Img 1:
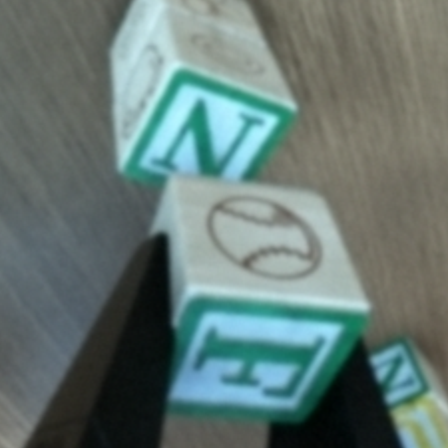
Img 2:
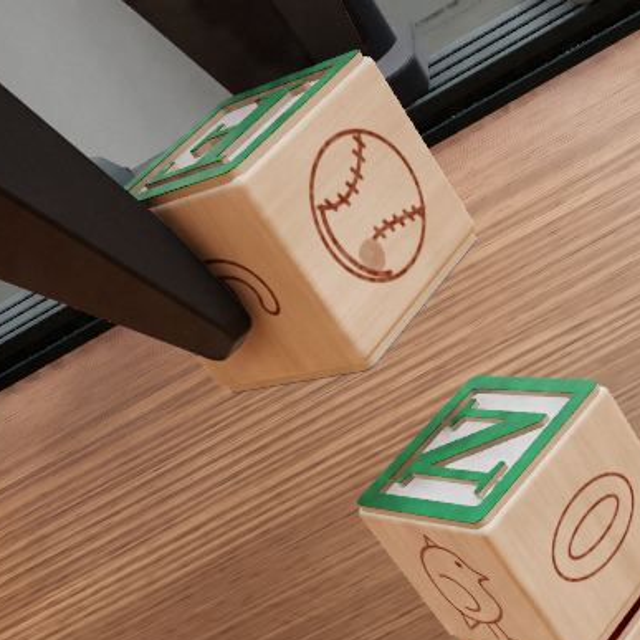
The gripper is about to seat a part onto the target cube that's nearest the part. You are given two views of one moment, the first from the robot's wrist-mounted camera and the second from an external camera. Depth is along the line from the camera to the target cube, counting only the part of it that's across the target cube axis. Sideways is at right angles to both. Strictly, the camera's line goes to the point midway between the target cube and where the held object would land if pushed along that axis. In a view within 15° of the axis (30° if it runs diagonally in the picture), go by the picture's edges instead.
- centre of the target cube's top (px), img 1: (207,143)
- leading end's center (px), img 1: (223,238)
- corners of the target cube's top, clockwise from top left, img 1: (177,66), (299,112), (233,209), (119,174)
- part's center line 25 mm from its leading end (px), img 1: (248,343)
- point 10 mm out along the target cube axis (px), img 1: (215,171)
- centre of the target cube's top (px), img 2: (474,442)
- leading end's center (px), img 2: (354,315)
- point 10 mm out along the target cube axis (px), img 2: (438,390)
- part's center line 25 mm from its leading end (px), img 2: (247,162)
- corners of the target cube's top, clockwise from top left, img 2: (472,374), (601,378), (477,524), (352,504)
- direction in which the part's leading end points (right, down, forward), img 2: [0.47, 0.75, 0.46]
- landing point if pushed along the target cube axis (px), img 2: (447,448)
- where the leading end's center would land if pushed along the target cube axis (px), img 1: (204,162)

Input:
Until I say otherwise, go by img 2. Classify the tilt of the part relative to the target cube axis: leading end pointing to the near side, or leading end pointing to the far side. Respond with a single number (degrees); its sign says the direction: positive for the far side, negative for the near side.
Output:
-1

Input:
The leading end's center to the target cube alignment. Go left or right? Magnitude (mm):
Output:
right, 3.6 mm

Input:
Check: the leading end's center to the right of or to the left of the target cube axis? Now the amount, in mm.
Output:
left, 3.6 mm

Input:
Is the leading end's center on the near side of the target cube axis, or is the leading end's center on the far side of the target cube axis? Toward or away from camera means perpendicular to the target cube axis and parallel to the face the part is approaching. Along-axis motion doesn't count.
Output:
far side

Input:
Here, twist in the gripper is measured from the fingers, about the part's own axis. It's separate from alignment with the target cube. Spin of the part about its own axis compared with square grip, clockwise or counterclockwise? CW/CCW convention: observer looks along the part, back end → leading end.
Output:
counterclockwise

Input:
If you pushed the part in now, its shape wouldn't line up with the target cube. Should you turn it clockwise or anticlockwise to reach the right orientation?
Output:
Turn it clockwise.

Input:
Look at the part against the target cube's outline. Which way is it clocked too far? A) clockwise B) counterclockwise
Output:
B

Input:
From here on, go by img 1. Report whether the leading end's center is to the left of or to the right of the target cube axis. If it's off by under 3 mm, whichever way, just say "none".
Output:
none
